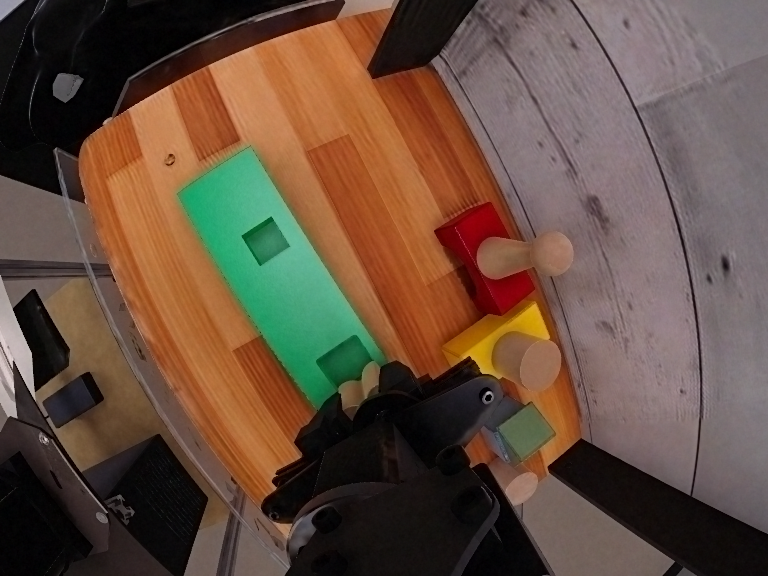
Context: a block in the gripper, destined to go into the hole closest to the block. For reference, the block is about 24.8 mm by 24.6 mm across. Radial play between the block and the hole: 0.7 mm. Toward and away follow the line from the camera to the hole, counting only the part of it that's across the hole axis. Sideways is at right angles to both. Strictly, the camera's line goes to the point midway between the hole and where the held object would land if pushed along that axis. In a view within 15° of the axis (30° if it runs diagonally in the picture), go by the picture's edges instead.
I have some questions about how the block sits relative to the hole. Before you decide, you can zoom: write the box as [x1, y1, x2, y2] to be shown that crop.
[290, 290, 460, 460]
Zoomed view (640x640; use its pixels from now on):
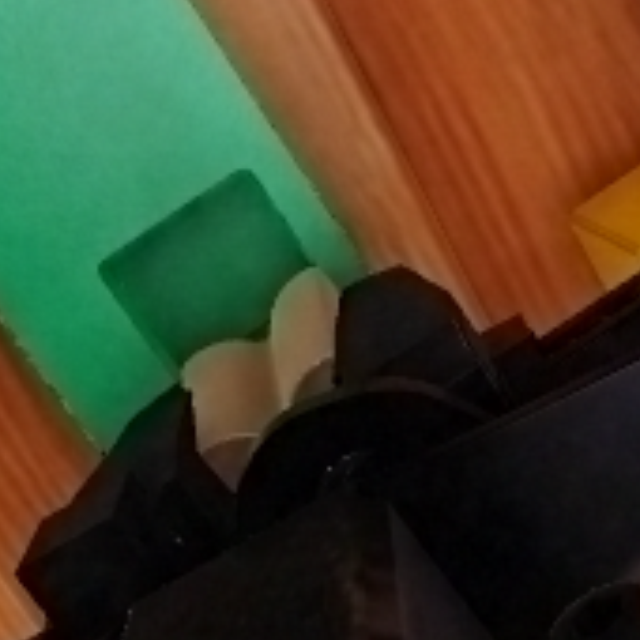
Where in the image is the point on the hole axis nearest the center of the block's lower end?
(226, 298)
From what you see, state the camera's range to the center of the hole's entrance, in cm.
18.5 cm
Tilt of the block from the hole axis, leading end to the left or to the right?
Right
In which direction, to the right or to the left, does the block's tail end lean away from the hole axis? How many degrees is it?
Left, 10°
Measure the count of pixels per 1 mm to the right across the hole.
7.1
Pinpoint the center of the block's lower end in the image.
(301, 372)
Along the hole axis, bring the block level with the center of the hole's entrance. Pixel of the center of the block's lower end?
(294, 362)
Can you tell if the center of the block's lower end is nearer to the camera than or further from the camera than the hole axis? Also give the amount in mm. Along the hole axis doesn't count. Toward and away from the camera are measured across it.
Further, 15 mm
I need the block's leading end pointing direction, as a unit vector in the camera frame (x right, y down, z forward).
[-0.14, -0.22, 0.97]
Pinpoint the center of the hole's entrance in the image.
(221, 289)
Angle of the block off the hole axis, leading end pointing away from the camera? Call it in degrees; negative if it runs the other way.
-7
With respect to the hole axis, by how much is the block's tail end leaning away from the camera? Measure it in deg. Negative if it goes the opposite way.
7
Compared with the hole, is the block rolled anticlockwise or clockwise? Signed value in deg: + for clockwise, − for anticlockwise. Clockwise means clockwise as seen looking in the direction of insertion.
-8
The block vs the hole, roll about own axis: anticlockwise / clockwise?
Anticlockwise
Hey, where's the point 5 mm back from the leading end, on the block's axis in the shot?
(304, 390)
